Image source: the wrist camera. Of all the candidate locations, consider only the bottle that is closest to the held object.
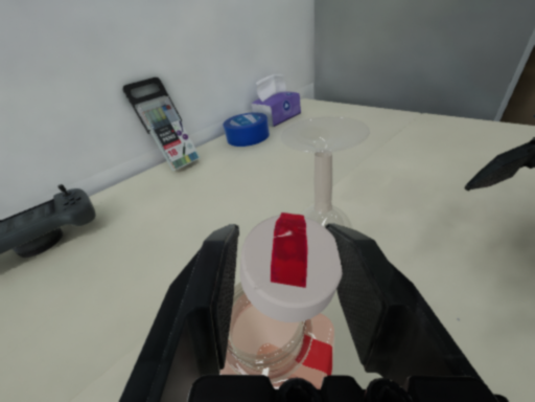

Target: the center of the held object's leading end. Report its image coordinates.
(288, 270)
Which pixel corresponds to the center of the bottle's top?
(261, 310)
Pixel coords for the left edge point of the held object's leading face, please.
(240, 278)
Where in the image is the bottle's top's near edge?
(268, 358)
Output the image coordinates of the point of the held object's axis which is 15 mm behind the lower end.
(292, 252)
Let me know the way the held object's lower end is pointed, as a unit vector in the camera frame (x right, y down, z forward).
[-0.03, 0.64, 0.76]
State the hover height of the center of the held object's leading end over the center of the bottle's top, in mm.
10.2 mm
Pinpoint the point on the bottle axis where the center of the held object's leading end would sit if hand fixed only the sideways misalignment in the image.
(257, 296)
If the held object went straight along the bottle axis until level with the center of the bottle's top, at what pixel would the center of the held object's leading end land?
(290, 284)
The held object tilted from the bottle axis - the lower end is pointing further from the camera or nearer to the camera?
further
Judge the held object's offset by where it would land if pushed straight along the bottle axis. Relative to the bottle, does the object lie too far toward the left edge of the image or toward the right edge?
It lies too far toward the right edge.
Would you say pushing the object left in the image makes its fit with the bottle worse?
No
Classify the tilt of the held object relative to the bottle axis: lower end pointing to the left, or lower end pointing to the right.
left
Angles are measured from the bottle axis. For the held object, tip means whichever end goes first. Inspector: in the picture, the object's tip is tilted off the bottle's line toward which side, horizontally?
Left
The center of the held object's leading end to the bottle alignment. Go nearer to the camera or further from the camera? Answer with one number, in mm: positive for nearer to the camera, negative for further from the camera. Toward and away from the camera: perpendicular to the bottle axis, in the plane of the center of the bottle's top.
8.7
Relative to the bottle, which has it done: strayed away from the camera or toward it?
away
